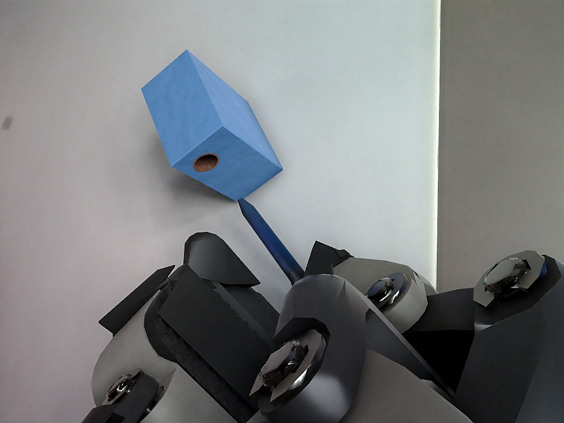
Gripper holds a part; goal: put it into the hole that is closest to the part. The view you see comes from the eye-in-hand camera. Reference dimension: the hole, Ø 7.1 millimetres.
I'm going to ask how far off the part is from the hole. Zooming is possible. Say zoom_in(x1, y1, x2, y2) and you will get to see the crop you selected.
zoom_in(150, 100, 330, 280)
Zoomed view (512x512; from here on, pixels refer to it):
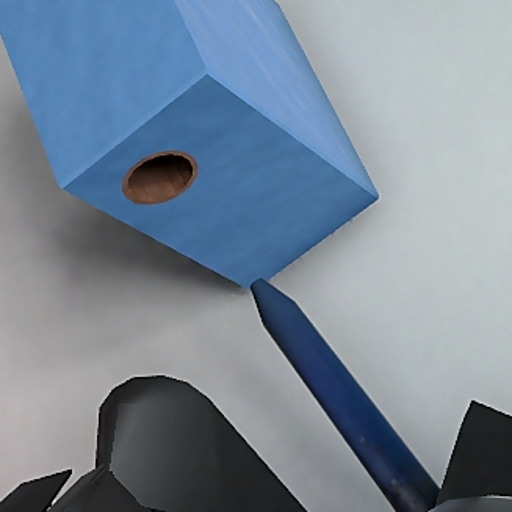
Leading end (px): (256, 283)
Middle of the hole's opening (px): (160, 178)
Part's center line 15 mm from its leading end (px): (345, 402)
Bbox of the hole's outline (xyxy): [127, 154, 193, 200]
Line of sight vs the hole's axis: 52.7°
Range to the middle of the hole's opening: 15.4 cm
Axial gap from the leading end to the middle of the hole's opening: 16.7 mm
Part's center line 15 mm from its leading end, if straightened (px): (313, 408)
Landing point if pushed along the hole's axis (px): (199, 158)
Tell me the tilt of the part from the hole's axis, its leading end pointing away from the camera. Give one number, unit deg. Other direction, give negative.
-11.0
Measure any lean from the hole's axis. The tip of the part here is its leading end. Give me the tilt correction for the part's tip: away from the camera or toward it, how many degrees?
Away from the camera, 11.0°
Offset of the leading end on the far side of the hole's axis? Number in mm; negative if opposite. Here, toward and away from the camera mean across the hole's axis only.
-0.4
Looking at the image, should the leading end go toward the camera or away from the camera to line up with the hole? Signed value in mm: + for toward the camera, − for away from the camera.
-0.4
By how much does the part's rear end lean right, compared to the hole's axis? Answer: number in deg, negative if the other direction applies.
11.8
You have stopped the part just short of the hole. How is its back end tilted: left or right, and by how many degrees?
Right, 11.8°
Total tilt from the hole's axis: 16.1°
